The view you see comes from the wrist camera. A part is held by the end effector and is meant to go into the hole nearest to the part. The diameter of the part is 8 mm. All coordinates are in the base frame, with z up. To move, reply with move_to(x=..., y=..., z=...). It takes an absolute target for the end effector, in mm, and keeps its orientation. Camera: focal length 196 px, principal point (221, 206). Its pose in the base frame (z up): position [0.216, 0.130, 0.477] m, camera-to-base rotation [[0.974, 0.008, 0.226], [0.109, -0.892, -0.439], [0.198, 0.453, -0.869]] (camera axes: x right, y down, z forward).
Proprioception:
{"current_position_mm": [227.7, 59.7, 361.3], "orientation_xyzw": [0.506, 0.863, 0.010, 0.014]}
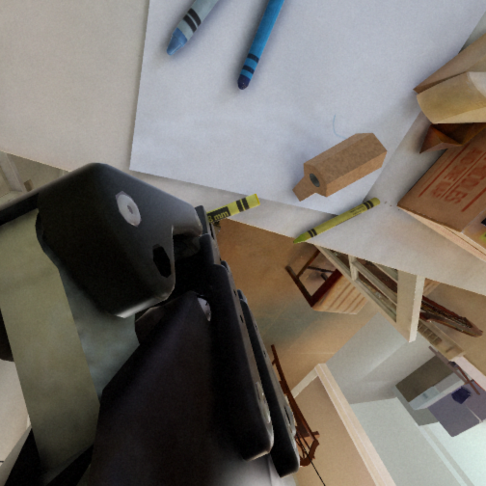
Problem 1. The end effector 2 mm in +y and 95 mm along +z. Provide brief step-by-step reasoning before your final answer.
Now at [227.7, 59.7, 361.3]
Move by [0.0, 2.0, 95.0]
x: 227.7 + 0.0 = 227.7
y: 59.7 + 2.0 = 61.7
z: 361.3 + 95.0 = 456.3
So: move_to(x=227.7, y=61.7, z=456.3)
